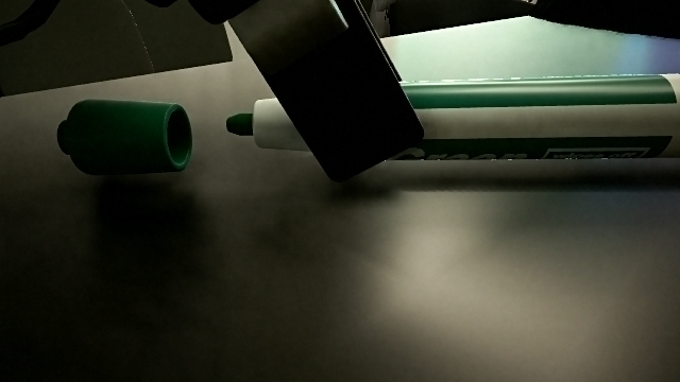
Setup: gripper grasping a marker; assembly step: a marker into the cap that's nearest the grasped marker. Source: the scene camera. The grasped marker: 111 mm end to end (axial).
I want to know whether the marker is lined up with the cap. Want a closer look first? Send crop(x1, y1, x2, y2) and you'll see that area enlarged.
crop(140, 50, 320, 230)
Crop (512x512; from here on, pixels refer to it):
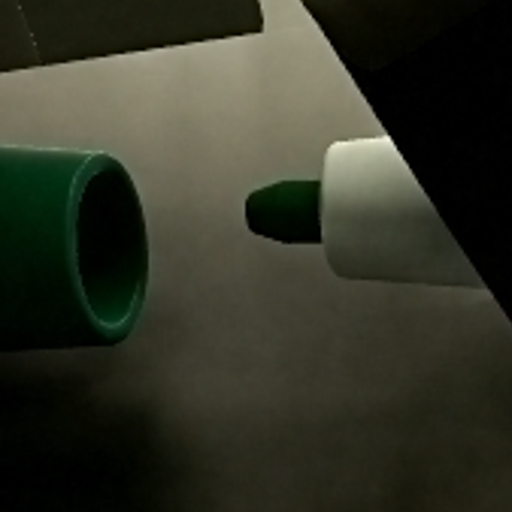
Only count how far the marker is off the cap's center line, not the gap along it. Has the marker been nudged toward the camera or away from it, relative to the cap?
Away from it
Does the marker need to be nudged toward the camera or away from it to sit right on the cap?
Toward it
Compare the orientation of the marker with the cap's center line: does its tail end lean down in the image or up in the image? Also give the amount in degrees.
0 degrees
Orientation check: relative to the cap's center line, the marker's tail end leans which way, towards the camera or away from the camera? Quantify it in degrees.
1 degree away
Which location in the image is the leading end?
(249, 212)
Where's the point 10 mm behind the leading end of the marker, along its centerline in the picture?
(370, 210)
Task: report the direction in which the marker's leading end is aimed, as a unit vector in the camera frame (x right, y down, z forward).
[-1.00, 0.01, 0.06]
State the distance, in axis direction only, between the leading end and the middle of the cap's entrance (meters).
0.0109
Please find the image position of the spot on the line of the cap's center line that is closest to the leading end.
(243, 246)
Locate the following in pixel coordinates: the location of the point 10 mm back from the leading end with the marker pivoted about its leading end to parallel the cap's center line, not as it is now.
(370, 211)
